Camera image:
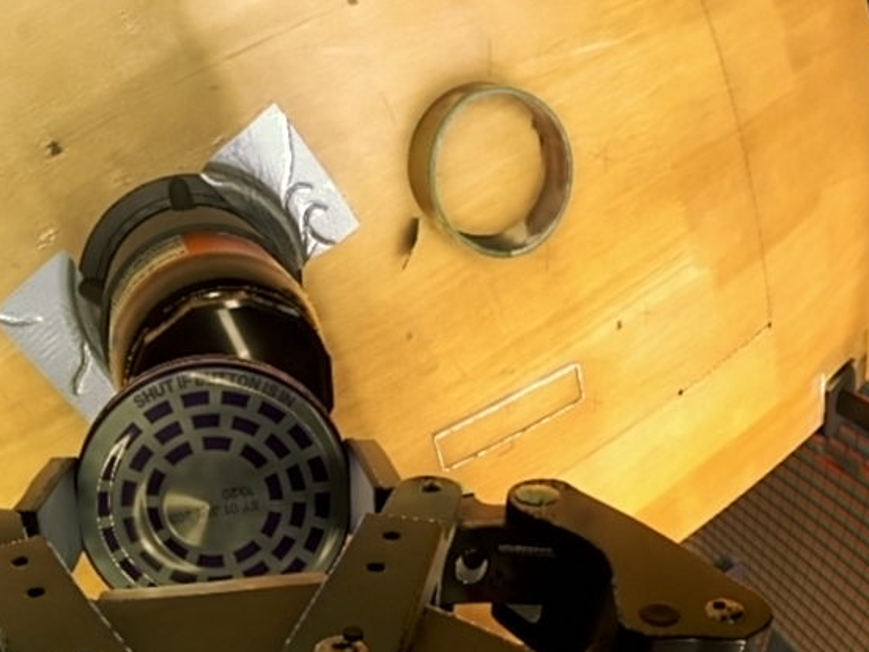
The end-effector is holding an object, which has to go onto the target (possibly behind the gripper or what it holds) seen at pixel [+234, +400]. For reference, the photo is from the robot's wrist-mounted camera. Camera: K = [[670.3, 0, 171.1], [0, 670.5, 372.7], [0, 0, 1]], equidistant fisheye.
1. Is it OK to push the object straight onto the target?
No. Swing the object's back end 16° away from the camera, pivoting on its leading end. Move the object 12.0 mm right and 4.9 mm toward the camera. Then slide it straight on.
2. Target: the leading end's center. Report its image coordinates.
[213, 494]
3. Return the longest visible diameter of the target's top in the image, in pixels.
210 px
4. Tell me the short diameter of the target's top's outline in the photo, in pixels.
187 px
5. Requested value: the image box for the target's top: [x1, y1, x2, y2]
[128, 298, 334, 490]
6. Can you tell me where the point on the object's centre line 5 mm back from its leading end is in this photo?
[213, 500]
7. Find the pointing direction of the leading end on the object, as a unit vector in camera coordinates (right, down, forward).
[0.05, -0.12, 0.99]
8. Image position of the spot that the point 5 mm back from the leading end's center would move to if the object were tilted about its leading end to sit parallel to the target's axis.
[215, 505]
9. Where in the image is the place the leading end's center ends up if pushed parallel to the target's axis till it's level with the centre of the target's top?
[197, 427]
